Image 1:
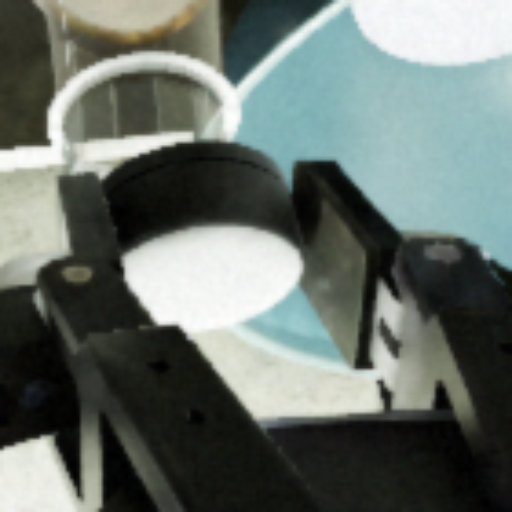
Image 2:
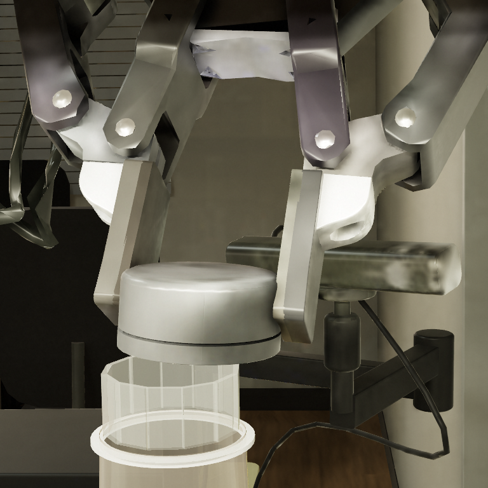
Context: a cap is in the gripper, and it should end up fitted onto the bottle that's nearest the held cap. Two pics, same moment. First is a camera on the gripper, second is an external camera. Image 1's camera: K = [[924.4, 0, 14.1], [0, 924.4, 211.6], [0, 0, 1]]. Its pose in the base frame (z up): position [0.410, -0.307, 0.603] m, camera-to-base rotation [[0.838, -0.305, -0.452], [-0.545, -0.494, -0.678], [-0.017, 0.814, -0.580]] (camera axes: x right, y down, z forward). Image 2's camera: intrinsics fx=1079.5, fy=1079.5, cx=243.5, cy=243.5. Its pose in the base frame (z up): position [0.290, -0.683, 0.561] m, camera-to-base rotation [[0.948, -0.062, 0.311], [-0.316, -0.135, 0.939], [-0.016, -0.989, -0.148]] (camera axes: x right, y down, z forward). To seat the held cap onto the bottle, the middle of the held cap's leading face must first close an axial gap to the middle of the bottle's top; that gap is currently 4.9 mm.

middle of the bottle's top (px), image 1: (147, 188)
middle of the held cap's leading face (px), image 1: (184, 204)
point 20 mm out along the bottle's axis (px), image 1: (154, 275)
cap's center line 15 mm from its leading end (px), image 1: (198, 269)
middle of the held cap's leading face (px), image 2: (198, 348)
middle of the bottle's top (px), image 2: (170, 368)
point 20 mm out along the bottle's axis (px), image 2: (168, 285)
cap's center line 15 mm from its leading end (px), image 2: (202, 285)
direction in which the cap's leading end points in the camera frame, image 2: [-0.06, 0.99, 0.13]
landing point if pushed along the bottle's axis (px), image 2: (199, 368)
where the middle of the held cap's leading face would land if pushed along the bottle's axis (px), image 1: (182, 184)
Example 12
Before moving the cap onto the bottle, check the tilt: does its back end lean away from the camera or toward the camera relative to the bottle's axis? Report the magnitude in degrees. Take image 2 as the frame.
away, 1.0°
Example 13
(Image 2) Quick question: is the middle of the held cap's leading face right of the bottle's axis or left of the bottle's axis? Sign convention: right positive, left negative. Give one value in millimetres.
+6.7
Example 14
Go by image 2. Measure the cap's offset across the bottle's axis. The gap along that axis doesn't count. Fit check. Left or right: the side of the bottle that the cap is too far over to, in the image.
Right
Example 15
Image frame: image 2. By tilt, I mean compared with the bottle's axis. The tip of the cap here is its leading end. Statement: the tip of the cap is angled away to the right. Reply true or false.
false
